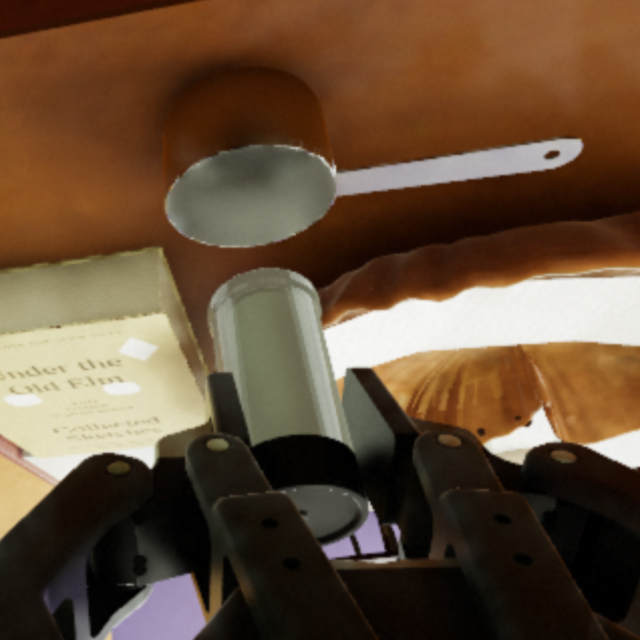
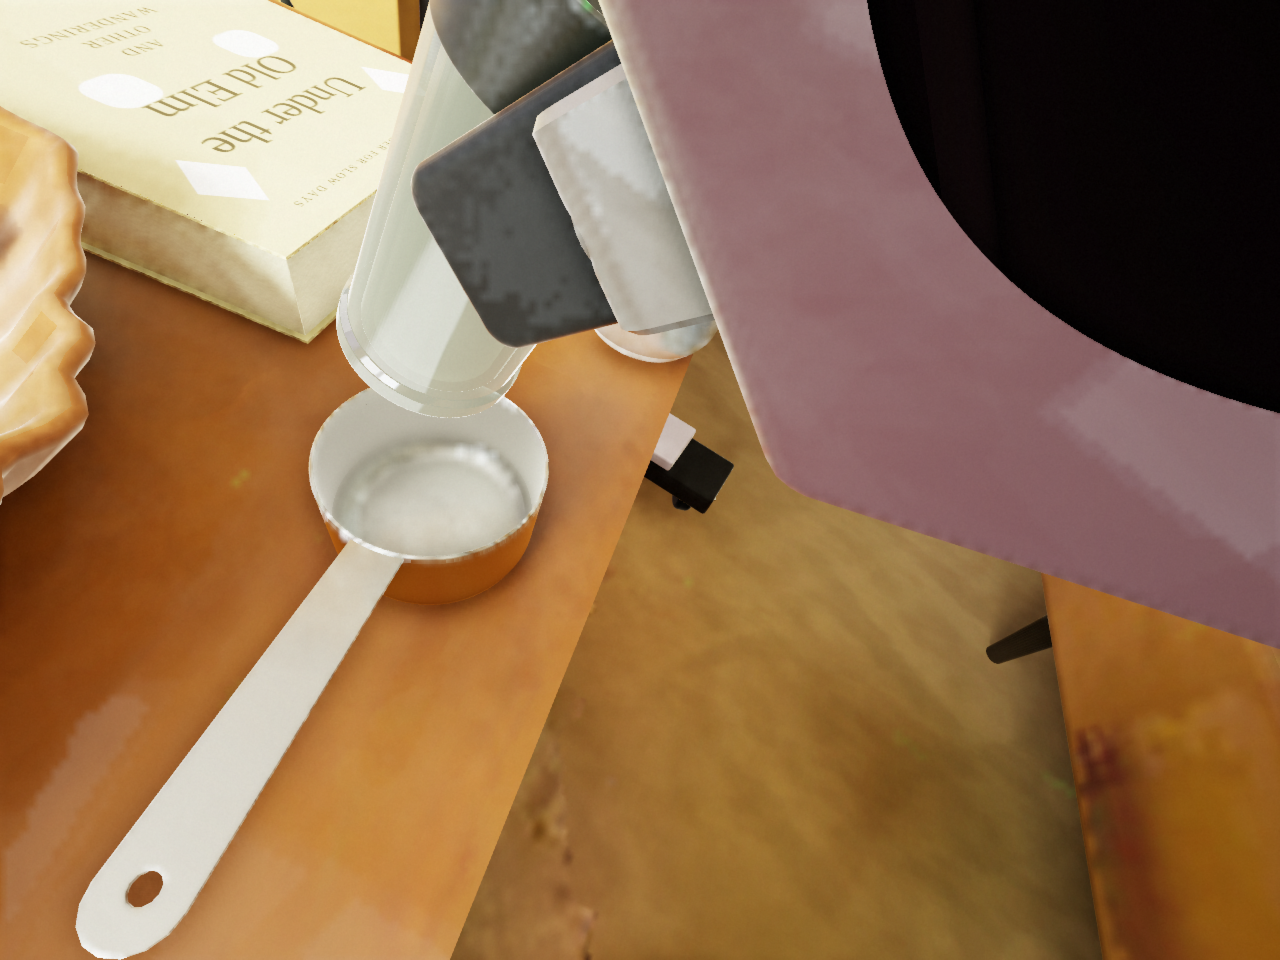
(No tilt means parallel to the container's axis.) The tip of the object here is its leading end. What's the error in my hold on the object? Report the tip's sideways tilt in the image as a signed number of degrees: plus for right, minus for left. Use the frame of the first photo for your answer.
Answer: -2°

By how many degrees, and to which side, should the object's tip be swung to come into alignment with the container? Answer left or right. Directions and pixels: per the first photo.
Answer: 2 degrees, right

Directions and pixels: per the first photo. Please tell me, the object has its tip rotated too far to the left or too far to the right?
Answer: Too far to the left.

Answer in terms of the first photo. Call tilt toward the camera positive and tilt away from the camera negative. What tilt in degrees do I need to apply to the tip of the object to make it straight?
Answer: +20°
